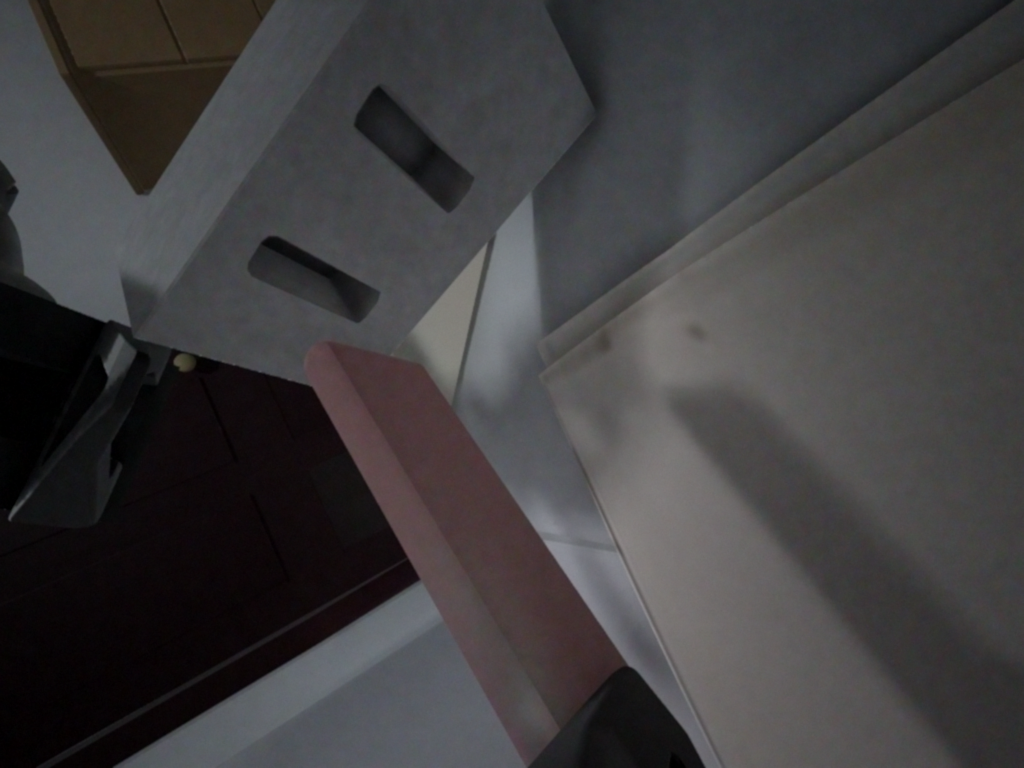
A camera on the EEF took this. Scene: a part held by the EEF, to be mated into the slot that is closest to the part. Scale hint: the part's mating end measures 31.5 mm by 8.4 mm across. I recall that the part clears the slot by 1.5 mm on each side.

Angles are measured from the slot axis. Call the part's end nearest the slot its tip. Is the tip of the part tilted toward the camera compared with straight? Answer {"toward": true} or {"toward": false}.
{"toward": true}
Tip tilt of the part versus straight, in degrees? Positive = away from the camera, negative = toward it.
-11.7°
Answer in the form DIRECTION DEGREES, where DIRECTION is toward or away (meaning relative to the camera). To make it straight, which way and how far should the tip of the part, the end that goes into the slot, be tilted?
away 11.7
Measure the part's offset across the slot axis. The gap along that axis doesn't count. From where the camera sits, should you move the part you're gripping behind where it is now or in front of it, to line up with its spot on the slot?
Behind
